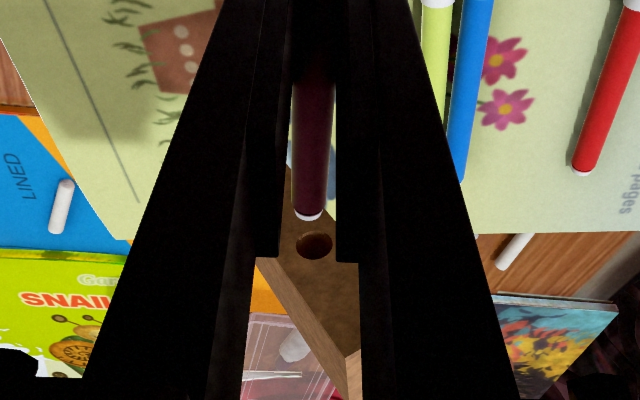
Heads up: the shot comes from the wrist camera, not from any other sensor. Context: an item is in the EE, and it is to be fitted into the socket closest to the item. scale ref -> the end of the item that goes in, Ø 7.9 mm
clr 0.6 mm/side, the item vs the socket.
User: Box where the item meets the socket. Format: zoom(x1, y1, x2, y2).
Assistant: zoom(190, 110, 380, 300)
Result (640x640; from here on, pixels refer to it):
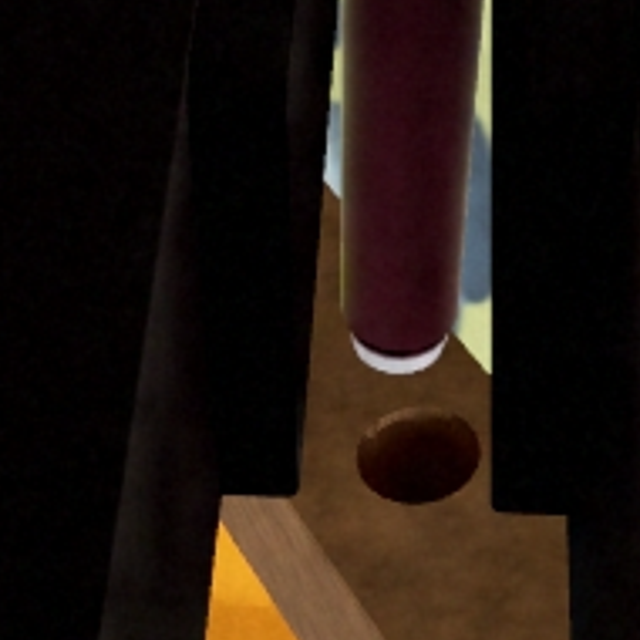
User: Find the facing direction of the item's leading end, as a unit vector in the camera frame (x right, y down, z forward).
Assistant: [-0.04, 0.63, 0.78]
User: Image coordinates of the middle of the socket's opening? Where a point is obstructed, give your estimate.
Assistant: (418, 454)
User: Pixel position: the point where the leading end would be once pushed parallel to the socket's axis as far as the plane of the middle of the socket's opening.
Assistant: (412, 456)
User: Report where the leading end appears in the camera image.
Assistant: (397, 348)
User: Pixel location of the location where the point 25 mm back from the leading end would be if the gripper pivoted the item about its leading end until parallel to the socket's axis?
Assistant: (359, 66)
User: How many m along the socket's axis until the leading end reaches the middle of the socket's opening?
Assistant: 0.0118 m
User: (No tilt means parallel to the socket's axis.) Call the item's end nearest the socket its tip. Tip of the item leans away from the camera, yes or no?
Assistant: Yes
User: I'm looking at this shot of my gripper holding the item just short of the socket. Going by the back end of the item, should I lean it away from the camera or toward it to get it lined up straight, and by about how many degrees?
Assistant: Away from the camera, 6°
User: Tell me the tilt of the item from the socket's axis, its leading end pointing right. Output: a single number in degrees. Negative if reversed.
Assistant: -6
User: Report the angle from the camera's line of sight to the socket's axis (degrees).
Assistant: 39 deg
